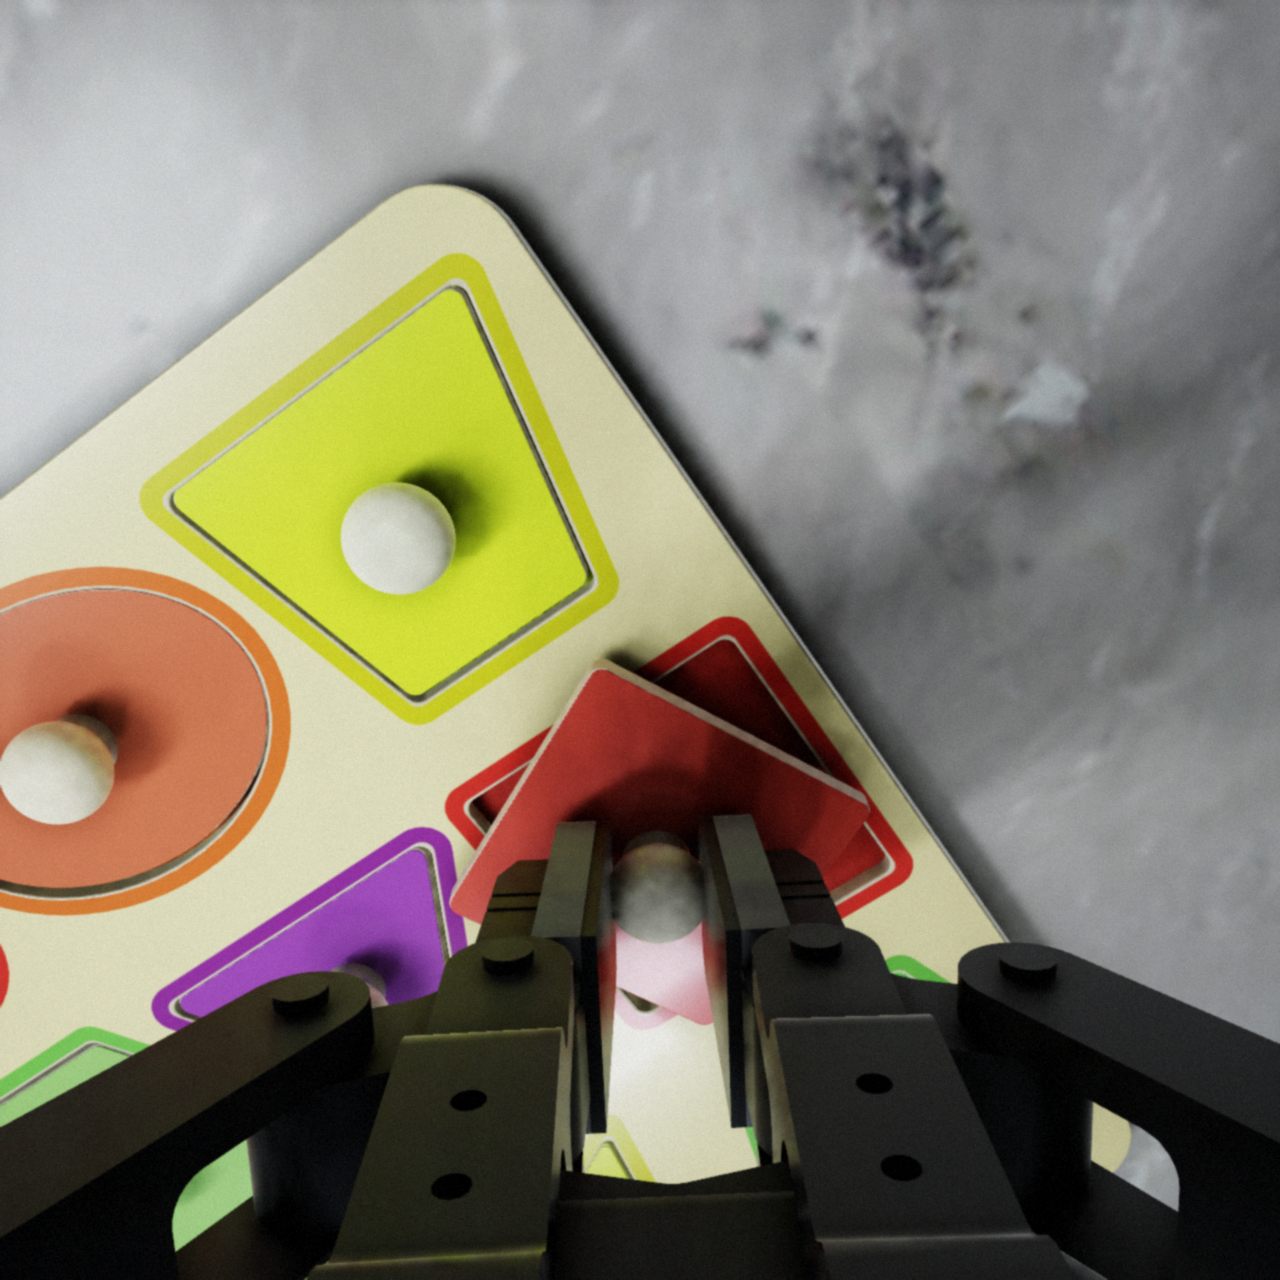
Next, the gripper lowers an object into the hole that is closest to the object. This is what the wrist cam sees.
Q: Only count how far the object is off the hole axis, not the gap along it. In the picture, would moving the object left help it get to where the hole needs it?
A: No
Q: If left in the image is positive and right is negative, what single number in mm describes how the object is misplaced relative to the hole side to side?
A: +3.9 mm
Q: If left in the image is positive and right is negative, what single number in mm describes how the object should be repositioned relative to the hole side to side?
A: -3.9 mm
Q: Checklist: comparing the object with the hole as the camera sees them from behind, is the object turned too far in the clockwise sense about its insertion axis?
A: No
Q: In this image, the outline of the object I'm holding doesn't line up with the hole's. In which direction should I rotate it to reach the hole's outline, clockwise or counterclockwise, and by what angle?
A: Clockwise, 25°.
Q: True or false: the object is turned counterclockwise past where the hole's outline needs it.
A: True
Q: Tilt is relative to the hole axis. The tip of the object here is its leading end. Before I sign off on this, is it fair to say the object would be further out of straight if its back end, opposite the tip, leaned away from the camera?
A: Yes
